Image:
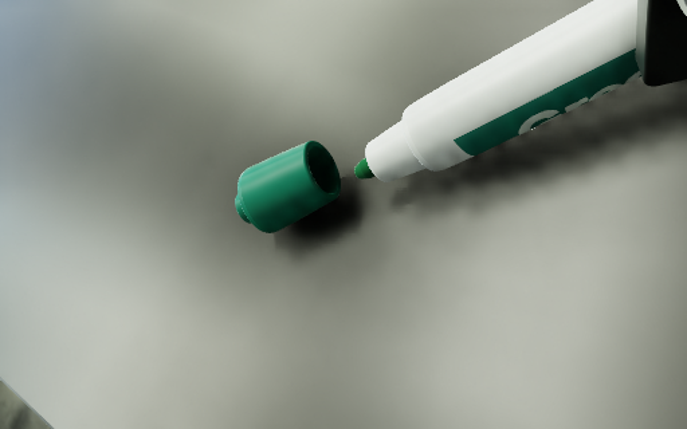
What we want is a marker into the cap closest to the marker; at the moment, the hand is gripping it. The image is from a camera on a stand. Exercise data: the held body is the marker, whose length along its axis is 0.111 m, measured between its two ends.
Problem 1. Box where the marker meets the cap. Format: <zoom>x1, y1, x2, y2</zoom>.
<zoom>250, 0, 550, 300</zoom>
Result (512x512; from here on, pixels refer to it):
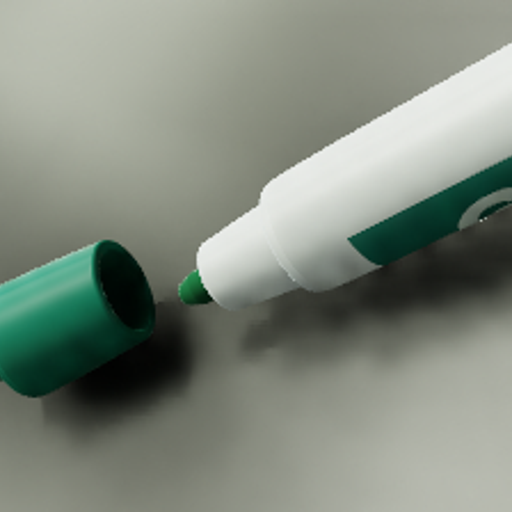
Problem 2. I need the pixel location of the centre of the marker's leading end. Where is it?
[184, 295]
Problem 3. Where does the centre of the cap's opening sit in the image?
[126, 289]
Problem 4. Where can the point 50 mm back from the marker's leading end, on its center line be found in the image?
[480, 141]
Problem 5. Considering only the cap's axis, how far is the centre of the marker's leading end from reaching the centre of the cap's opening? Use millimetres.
10 mm
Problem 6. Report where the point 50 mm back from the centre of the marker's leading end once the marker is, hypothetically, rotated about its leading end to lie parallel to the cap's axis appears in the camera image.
[498, 159]
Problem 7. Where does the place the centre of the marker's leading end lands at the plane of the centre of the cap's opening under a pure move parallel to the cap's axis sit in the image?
[129, 319]
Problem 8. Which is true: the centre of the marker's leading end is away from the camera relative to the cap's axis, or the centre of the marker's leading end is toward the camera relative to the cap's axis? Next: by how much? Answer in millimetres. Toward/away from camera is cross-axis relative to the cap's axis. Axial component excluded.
Toward, 3 mm
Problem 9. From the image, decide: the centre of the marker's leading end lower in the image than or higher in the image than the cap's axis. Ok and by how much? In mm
Lower, 4 mm
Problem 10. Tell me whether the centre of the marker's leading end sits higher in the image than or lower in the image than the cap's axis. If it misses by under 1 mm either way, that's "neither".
Lower
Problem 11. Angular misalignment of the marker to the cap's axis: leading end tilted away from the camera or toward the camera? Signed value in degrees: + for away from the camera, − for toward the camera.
5
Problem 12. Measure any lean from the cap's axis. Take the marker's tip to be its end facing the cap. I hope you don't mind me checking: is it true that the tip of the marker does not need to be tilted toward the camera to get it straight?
No
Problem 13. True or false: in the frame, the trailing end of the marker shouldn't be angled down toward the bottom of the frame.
False
